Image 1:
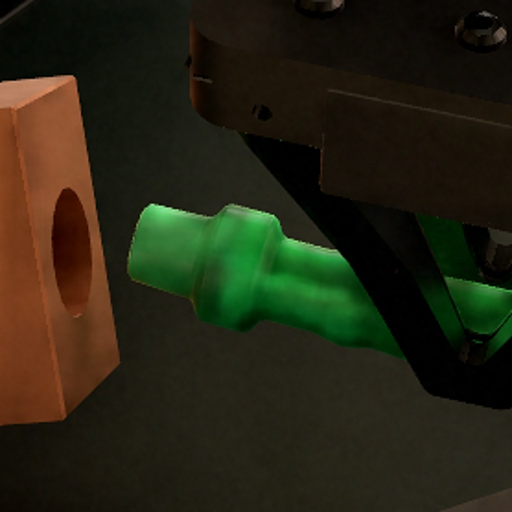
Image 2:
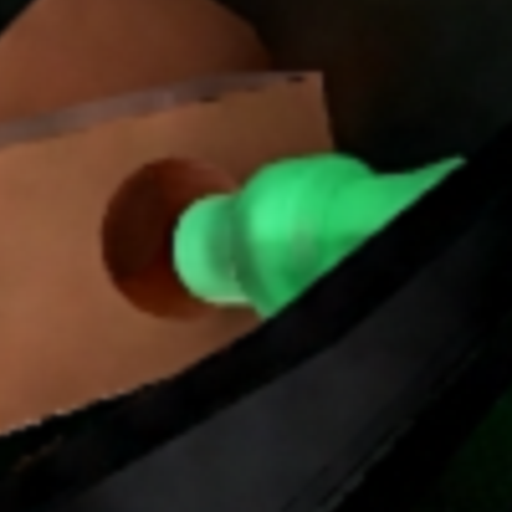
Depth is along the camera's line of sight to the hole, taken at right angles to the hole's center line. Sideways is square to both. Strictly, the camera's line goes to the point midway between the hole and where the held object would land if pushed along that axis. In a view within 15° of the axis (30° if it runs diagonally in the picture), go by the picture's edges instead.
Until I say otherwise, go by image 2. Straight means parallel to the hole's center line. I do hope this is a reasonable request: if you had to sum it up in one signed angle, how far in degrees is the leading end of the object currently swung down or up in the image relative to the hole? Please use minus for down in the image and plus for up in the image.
-11.9°
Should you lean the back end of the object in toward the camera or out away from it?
toward
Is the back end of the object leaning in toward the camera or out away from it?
away
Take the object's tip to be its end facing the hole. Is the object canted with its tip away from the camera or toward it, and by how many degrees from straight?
Tip toward the camera, 17.2°
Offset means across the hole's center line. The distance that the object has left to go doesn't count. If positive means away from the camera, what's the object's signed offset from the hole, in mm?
-0.9 mm
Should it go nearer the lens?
No
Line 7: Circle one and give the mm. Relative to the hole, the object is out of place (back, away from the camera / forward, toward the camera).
Forward, toward the camera, 0.9 mm
